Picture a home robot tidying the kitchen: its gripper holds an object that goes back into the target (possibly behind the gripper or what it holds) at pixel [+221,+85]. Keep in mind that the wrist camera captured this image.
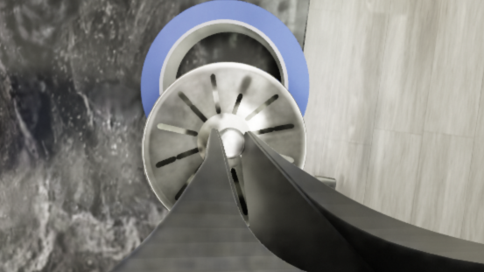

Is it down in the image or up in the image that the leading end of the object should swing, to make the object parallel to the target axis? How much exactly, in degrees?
Up, 3°
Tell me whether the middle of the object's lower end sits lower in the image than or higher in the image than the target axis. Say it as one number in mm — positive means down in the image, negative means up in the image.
31.0
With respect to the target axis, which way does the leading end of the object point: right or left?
Left
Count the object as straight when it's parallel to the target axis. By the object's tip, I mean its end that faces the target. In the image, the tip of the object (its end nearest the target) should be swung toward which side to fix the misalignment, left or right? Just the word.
right
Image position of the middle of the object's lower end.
x=224, y=140
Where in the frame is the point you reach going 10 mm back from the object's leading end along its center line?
x=227, y=142
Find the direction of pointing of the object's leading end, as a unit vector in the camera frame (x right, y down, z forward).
[-0.21, 0.05, 0.98]
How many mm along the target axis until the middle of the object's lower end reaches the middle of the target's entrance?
Hard to tell when looking along the axis: probably 6 to 23 mm. A look from the side would settle it.
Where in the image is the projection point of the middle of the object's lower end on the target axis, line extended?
x=217, y=84
